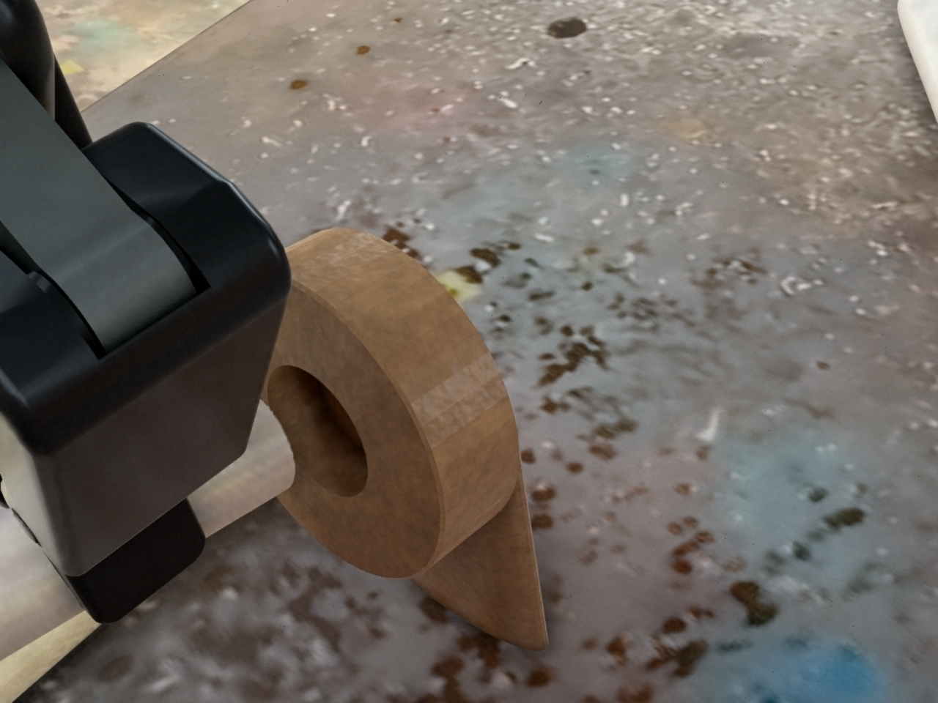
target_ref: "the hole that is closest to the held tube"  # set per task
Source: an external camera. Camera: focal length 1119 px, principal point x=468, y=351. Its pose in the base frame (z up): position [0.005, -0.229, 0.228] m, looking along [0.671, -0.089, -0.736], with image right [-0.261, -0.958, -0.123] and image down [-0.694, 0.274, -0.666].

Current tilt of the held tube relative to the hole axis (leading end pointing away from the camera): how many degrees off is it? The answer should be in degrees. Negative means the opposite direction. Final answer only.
-1

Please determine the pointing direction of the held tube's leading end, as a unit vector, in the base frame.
[0.48, -0.84, -0.24]

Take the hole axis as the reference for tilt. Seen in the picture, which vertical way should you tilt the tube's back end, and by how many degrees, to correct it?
Down, 3°

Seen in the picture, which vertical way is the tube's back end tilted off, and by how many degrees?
Up, 3°

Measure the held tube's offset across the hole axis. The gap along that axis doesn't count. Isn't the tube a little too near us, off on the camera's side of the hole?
No

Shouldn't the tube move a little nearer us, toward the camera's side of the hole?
Yes

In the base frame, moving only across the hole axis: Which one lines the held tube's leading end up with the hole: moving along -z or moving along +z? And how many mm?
+z, 5.7 mm

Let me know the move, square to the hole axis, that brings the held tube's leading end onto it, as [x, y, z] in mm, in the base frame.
[-9.1, -7.3, 5.7]

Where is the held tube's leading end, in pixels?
x=260, y=436

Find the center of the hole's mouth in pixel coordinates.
x=316, y=432

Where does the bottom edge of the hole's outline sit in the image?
x=356, y=495

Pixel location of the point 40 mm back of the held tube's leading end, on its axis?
x=63, y=545

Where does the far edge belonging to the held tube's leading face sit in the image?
x=240, y=449

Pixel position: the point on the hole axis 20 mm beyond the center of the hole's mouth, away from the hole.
x=226, y=489

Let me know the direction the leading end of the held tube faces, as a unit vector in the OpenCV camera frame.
[0.71, -0.41, 0.57]

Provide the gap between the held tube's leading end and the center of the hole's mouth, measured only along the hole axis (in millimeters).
4.1 mm

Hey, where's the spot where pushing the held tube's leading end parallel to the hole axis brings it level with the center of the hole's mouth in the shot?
x=277, y=425
